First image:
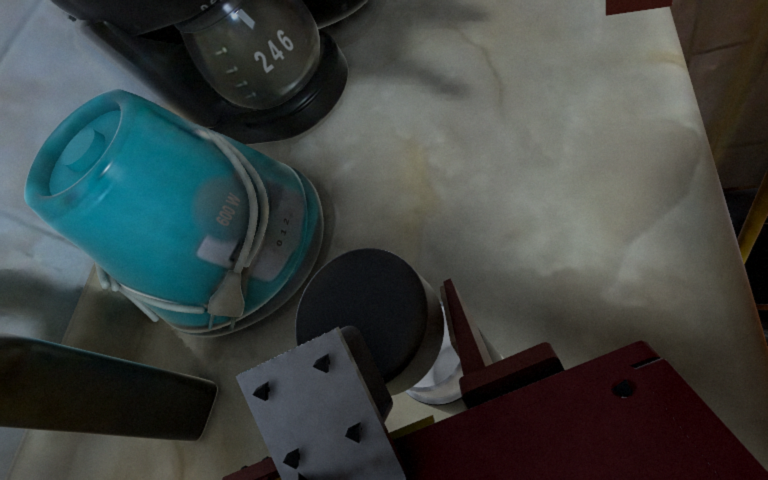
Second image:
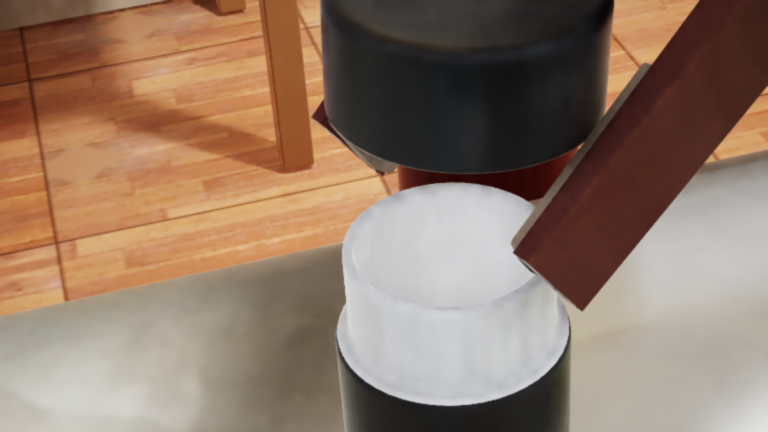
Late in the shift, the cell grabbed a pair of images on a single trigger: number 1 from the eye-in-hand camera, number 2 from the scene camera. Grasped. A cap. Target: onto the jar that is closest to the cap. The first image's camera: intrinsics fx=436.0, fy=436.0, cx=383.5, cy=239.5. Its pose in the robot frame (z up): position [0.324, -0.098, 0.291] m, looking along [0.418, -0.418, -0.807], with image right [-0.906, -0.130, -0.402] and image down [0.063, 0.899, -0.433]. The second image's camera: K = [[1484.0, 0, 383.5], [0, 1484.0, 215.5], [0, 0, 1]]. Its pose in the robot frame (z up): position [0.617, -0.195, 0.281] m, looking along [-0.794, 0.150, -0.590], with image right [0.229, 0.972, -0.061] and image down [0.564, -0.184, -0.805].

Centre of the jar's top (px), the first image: (421, 342)
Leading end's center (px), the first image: (381, 328)
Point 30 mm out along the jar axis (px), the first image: (396, 324)
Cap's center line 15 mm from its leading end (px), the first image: (365, 319)
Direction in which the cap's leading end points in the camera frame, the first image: [0.39, 0.38, 0.84]
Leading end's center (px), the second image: (464, 99)
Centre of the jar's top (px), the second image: (449, 242)
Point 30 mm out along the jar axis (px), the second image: (443, 111)
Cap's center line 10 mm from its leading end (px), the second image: (465, 50)
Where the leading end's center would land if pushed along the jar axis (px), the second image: (469, 251)
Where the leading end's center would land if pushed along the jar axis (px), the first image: (412, 349)
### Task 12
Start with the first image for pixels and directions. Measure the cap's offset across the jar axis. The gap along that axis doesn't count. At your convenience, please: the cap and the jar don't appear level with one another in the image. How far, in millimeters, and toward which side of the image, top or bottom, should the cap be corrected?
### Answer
Toward the top, 2 mm
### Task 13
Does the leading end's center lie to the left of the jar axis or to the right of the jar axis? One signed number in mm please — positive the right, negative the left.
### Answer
-4
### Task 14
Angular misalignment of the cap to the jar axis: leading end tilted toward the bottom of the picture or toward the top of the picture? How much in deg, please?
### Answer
3° up
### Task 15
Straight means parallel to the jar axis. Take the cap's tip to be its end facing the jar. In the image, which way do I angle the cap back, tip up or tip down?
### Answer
Tip down
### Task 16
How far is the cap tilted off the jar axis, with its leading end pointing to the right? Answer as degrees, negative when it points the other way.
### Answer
-1
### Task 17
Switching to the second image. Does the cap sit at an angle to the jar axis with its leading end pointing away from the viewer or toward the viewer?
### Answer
Toward
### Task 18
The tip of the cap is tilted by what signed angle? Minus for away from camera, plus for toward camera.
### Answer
+2°
